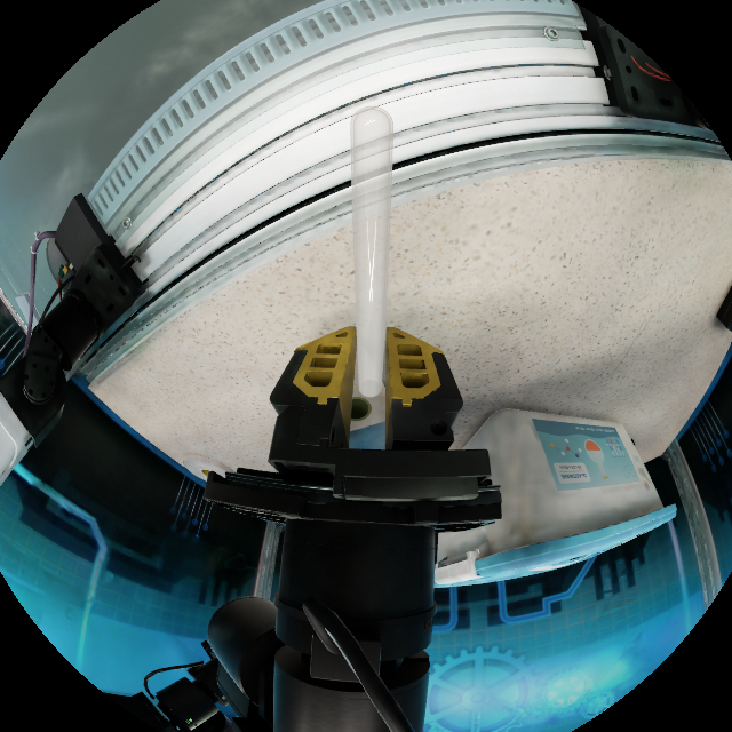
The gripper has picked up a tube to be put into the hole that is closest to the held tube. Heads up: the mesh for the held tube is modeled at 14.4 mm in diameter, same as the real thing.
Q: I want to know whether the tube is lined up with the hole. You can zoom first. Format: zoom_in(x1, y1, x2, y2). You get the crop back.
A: zoom_in(290, 340, 410, 460)
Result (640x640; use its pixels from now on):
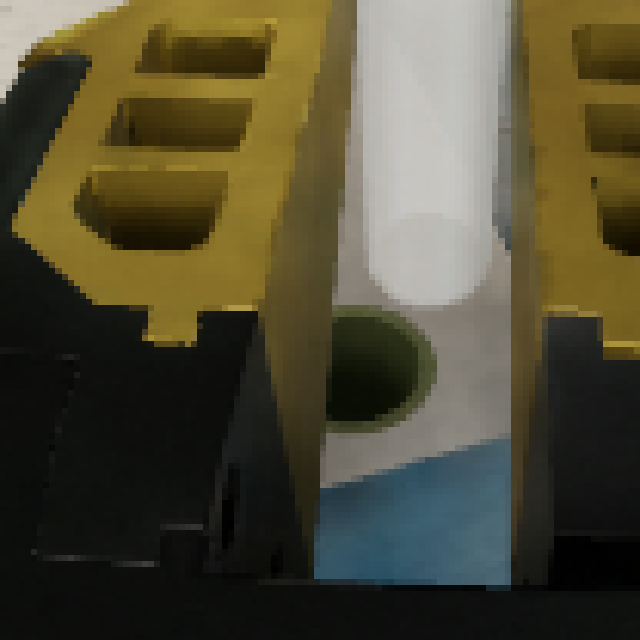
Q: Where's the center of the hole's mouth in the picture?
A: [353, 367]
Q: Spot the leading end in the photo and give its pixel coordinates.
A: [428, 258]
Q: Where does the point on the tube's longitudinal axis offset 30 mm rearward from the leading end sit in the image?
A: [430, 88]
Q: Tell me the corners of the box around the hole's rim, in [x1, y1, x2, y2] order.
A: [286, 316, 421, 421]
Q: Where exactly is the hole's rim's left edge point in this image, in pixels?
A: [286, 368]
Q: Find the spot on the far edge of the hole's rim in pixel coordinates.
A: [353, 315]
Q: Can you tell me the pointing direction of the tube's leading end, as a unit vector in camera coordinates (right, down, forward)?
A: [0.00, 0.65, 0.76]
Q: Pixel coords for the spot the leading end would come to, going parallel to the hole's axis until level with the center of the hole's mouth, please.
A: [427, 368]
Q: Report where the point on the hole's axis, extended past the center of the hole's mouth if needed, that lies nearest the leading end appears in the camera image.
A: [348, 257]
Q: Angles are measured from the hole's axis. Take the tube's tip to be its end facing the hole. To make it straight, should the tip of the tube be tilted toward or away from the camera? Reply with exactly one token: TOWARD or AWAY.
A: TOWARD
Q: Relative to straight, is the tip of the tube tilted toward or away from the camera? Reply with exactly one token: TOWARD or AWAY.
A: AWAY
